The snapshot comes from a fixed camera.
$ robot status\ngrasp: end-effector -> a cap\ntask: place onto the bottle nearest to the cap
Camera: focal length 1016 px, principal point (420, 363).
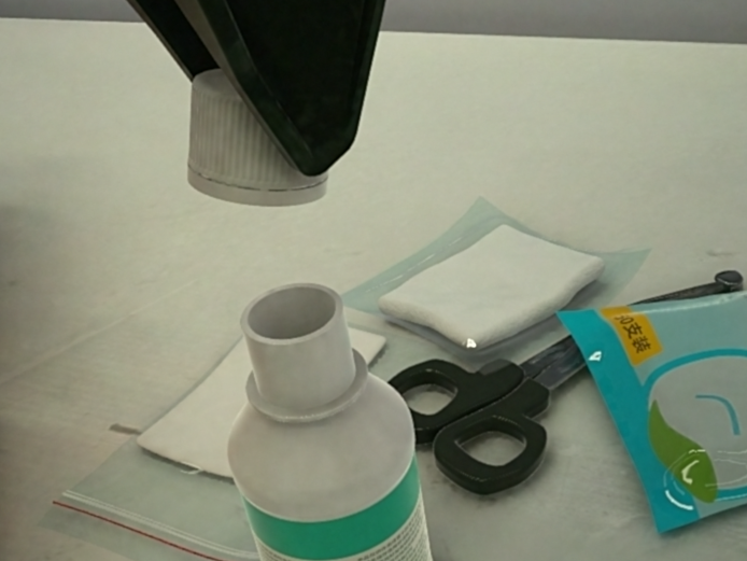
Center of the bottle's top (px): (291, 311)
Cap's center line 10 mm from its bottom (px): (260, 135)
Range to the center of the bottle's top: 22.5 cm
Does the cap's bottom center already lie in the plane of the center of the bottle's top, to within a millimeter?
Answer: No
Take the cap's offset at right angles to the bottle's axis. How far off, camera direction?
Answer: 2.9 mm too far from the camera.
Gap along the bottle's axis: 30.4 mm
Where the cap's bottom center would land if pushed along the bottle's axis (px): (286, 305)
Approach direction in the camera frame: [0.11, 0.78, 0.62]
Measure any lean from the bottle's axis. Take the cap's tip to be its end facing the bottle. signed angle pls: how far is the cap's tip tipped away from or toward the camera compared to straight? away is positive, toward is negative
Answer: -8.0°
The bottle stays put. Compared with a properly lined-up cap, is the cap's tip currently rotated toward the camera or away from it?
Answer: The tip is rotated 8.0° toward the camera.
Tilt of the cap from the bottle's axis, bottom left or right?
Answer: Left
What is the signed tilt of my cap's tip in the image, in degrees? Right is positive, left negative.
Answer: -15.6°
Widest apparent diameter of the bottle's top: 104 px
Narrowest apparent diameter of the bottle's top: 58 px
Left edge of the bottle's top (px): (239, 323)
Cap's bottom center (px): (258, 183)
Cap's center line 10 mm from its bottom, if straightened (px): (247, 138)
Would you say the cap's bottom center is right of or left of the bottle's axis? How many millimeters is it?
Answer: Left, 0.8 mm
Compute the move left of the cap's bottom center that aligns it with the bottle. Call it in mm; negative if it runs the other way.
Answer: -0.8
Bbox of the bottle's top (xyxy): [240, 282, 343, 343]
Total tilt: 17.5°
